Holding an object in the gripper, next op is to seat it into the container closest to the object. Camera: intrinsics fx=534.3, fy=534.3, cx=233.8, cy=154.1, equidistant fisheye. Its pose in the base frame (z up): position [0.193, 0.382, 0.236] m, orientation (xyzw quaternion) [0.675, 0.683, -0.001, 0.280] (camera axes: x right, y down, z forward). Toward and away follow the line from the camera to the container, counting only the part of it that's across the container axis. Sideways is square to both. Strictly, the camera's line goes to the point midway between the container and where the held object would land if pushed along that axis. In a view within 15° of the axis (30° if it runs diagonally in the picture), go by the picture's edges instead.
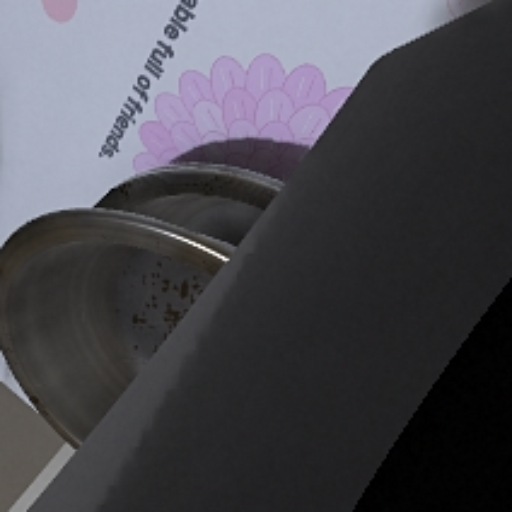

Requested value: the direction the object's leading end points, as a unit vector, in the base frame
[0.00, -0.01, -1.00]
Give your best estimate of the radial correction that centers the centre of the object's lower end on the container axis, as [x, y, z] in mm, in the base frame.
[9.9, 2.7, 0.0]
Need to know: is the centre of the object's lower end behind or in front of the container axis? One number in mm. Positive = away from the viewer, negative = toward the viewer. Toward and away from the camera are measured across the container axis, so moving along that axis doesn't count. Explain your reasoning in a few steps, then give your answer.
Leading end at (212, 333), container at (224, 340)
Gap along the axis ≈ 7.2 mm
Pushed straight in, it lands at (218, 324)
Its miss has a component of 9.9 px toward the viewer
Scale that way ≈ 1.33 px/mm
Offset = 9.9 / 1.33 = 7.4 mm
So: -7.4
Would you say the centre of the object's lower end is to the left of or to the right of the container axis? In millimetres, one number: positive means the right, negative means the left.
-7.0
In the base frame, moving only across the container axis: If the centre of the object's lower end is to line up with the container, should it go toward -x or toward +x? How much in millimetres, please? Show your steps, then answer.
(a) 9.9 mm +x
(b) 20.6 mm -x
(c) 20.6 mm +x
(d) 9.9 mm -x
Move to the right ≈ 7.0 mm, along [0.47, 0.88, 0.00]
Move away from the viewer ≈ 7.5 mm, along [0.88, -0.47, 0.00]
x: 7.0 × 0.47 + 7.5 × 0.88 = 9.9 mm
So: a
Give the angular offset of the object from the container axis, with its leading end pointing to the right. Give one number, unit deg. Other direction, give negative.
0
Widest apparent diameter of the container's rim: 324 px
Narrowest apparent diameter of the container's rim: 221 px
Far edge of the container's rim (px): (175, 411)
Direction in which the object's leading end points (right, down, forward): [0.38, -0.38, 0.85]
